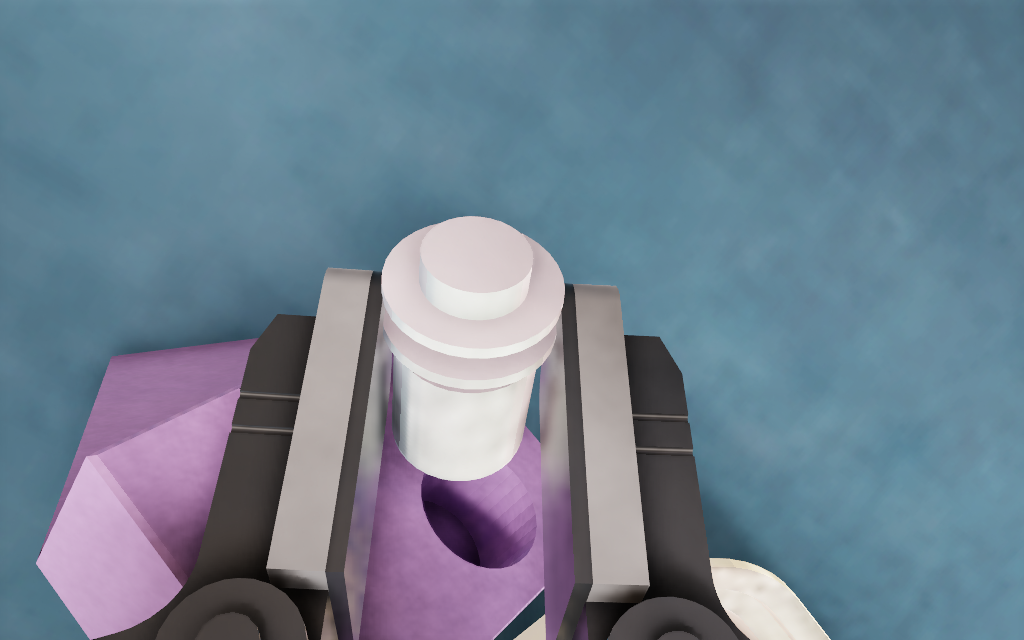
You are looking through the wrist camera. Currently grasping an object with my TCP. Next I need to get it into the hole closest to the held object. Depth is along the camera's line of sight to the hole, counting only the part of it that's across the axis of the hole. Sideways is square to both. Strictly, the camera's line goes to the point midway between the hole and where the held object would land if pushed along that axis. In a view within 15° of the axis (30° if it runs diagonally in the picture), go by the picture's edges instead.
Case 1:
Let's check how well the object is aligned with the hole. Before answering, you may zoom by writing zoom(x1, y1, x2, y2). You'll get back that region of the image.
zoom(200, 60, 780, 640)
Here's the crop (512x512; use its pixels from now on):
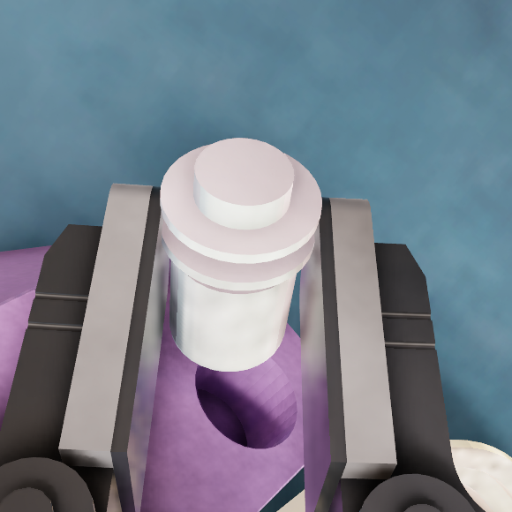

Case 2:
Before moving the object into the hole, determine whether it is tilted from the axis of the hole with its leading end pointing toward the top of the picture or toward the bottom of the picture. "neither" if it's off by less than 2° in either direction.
Down

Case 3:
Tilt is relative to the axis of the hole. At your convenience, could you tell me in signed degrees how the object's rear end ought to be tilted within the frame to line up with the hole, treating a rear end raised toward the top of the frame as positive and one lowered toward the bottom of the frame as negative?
-20.5°

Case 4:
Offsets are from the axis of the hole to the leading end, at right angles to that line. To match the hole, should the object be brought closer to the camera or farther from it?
Farther

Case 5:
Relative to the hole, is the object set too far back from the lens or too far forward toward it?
Too far forward toward the lens, 3.1 mm.

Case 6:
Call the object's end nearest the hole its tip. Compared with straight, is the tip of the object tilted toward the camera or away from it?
The tip is tilted 14.6° away from the camera.

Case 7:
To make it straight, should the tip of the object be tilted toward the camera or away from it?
The tip should be tilted 14.6° toward the camera.
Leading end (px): (226, 328)
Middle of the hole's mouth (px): (247, 393)
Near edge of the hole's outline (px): (215, 427)
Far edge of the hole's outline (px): (276, 363)
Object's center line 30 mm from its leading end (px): (243, 180)
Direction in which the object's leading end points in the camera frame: [-0.11, 0.69, 0.72]
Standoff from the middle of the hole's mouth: 10.0 mm
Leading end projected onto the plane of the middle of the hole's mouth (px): (195, 361)
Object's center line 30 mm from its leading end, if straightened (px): (343, 205)
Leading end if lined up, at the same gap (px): (280, 362)
